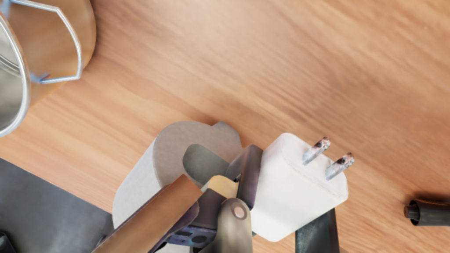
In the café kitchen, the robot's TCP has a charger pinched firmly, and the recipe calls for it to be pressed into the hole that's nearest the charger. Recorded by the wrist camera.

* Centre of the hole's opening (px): (216, 173)
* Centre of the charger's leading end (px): (253, 211)
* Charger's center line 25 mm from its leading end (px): (283, 189)
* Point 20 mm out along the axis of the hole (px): (238, 152)
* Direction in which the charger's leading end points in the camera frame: [-0.52, 0.60, 0.61]
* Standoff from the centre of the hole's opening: 2 mm
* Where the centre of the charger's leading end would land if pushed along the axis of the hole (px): (250, 213)
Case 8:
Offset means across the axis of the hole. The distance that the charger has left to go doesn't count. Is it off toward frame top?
No
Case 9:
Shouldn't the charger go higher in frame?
Yes
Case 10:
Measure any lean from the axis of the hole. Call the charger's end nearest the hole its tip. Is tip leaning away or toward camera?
away
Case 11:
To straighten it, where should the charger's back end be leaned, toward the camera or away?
It should be leaned away from the camera.
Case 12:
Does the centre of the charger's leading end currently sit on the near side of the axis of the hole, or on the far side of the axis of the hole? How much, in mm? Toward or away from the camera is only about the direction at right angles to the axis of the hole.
0 mm
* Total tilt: 6°
